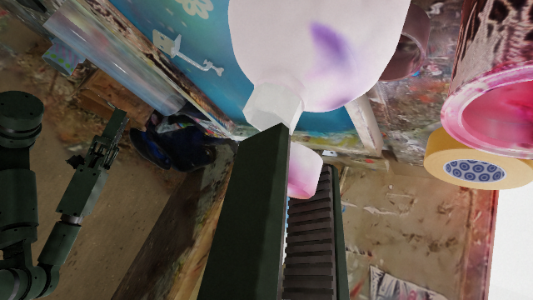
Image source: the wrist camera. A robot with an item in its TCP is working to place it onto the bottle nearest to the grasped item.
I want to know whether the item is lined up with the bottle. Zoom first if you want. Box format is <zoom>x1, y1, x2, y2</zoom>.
<zoom>200, 80, 370, 250</zoom>
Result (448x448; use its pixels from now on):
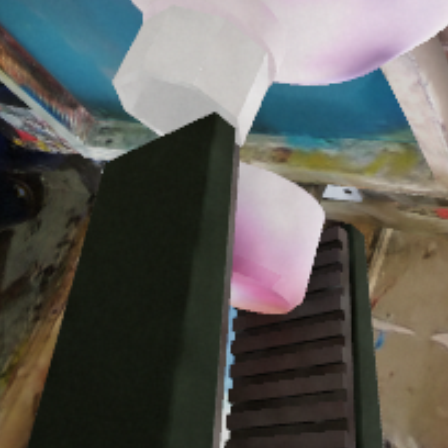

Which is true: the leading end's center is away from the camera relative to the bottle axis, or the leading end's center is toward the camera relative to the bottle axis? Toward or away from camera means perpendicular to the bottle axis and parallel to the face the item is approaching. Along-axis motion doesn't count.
Away

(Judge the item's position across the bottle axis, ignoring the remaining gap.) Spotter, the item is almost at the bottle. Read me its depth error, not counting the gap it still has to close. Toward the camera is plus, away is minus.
-10 mm

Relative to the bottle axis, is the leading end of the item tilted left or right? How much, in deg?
Left, 5°

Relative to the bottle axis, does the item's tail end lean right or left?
Right

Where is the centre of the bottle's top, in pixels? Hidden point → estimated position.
[177, 114]

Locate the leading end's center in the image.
[246, 197]

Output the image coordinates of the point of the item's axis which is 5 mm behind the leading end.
[238, 224]

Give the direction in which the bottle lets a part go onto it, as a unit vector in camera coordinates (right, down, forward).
[0.40, -0.86, 0.33]

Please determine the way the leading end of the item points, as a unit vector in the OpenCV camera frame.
[0.32, -0.88, 0.34]

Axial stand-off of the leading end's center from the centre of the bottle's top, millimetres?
4 mm

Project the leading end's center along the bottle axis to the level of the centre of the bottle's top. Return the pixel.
[255, 176]
